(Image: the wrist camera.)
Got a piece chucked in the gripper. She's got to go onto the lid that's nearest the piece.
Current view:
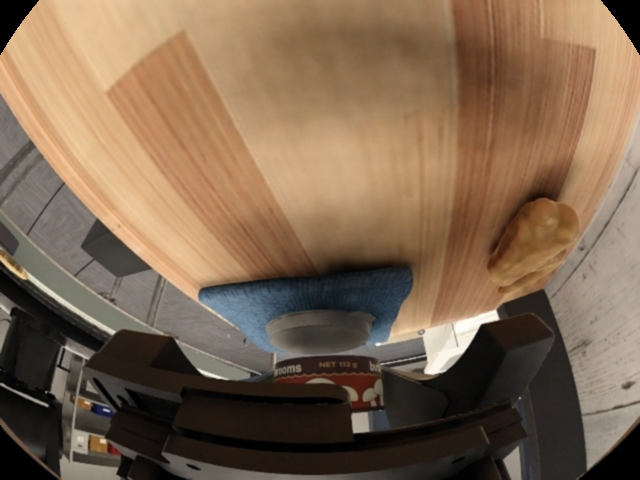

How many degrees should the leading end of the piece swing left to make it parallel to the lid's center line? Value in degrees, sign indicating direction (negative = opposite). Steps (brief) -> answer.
Leading end at [327, 367]
10 mm back along its center line: [328, 382]
If it were straight, that would be at [328, 382]
The difference has a component of 0.2 px left
At about 1.65 px/mm, that's 0.2 / 1.65 = 0.1 mm
Its back end leans asin(0.1 / 10) = 1° that way, so its leading end points right
=> +1
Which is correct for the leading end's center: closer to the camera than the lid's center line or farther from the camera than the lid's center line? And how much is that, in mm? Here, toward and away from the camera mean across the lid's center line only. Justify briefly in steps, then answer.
Leading end at [327, 367], lid at [319, 343]
Gap along the axis ≈ 14.3 mm
Pushed straight on, it lands at [326, 346]
Its miss has a component of 3.2 px farther from the camera
Scale that way ≈ 0.43 px/mm
Offset = 3.2 / 0.43 = 7.4 mm
=> farther, 7.4 mm
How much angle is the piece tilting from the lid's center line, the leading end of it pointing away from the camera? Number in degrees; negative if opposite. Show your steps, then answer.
If it were straight, the piece would be seen about 79° from end-on
It's seen about 79° from end-on
Its back end leans 79 - 79 = 0°
=> 0
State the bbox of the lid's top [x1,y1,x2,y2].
[268, 325, 370, 355]
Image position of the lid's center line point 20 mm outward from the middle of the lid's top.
[320, 374]
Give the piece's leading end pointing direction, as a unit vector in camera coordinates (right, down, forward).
[-0.02, -0.77, 0.64]
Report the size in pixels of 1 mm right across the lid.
1.6
